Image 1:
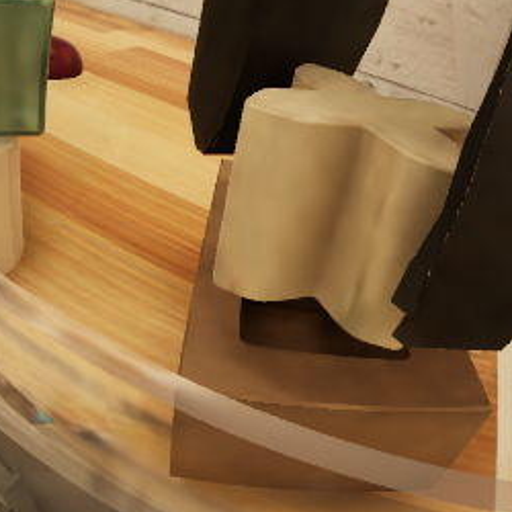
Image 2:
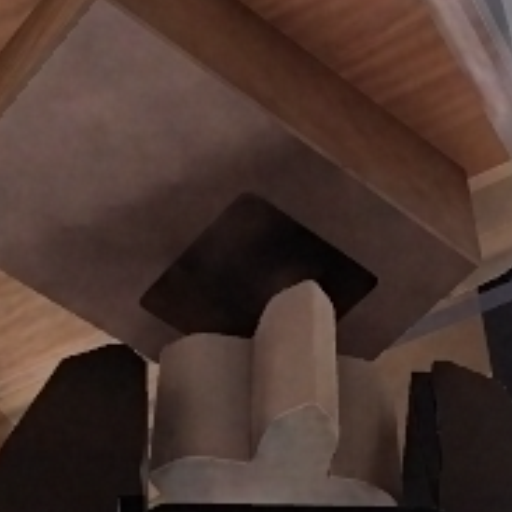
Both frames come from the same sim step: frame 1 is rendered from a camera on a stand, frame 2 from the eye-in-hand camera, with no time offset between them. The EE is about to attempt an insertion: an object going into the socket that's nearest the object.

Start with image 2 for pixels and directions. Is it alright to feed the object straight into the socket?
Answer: No. Twist the object 20° counterclockwise, as seen from its tail end. Shift the object 3.1 mm left and 5.7 mm towards the camera. Then guide it straight in.

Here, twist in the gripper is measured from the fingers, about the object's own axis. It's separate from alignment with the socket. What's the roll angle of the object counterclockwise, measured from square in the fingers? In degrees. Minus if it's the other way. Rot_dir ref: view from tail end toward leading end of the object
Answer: 33

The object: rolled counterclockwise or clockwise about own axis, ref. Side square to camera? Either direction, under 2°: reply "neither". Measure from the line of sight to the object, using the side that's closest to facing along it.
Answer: counterclockwise
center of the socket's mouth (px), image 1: (321, 298)
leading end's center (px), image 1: (326, 268)
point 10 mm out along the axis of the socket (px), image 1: (337, 250)
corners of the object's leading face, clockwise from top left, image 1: (271, 203), (418, 253), (401, 354), (207, 284)
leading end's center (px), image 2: (278, 370)
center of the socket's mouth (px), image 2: (258, 291)
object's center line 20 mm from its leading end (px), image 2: (278, 472)
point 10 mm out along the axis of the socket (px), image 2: (257, 335)
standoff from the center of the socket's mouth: 10.6 mm
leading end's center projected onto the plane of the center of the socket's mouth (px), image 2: (278, 322)
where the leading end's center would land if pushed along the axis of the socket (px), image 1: (308, 321)

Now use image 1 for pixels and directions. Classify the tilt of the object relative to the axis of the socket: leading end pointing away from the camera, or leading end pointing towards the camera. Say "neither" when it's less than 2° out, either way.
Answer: neither

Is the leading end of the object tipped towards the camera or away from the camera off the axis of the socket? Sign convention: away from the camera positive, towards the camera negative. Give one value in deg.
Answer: 0
